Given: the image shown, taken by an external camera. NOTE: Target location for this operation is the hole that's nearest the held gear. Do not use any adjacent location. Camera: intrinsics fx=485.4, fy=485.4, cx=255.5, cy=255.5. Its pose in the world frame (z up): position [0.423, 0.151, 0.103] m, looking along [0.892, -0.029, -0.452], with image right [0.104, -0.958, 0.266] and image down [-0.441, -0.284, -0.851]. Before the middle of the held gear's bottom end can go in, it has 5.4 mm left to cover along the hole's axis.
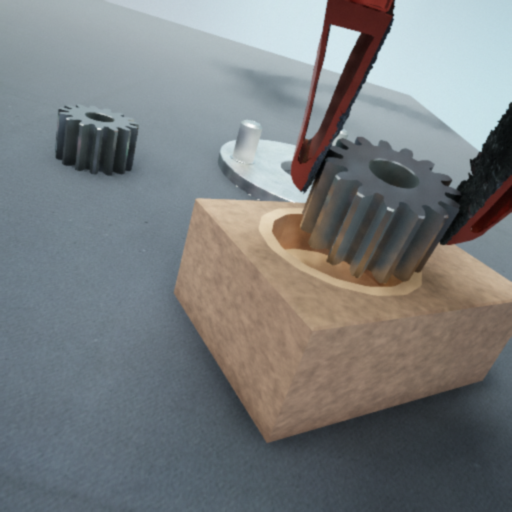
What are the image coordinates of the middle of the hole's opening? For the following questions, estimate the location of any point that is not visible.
x=340, y=246
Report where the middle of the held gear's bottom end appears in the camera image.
x=361, y=238
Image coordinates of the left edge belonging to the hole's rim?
x=274, y=220
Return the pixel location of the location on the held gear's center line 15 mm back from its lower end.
x=379, y=201
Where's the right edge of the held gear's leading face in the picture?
x=423, y=265
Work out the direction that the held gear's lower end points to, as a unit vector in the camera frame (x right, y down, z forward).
[-0.24, 0.74, 0.63]
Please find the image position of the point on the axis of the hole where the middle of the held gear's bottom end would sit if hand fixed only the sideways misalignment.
x=346, y=232
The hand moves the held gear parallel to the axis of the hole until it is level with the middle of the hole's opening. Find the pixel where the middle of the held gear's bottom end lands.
x=355, y=252
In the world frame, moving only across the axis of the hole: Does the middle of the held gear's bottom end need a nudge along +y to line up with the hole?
yes
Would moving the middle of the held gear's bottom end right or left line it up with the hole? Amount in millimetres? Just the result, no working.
5.4 mm left
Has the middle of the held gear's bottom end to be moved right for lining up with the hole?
no
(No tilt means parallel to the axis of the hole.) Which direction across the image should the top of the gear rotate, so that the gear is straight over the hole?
Left
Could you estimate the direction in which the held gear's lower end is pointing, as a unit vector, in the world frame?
[0.21, 0.00, -0.98]
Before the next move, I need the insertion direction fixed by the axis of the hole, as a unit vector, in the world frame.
[0.00, 0.00, -1.00]
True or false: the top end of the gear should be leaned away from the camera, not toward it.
True
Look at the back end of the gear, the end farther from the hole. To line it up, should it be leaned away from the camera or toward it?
Away
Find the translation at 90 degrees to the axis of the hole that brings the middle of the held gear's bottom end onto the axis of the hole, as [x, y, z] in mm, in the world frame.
[1.0, 5.3, 0.0]
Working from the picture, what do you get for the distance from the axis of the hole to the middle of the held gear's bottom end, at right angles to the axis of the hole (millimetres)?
5.4
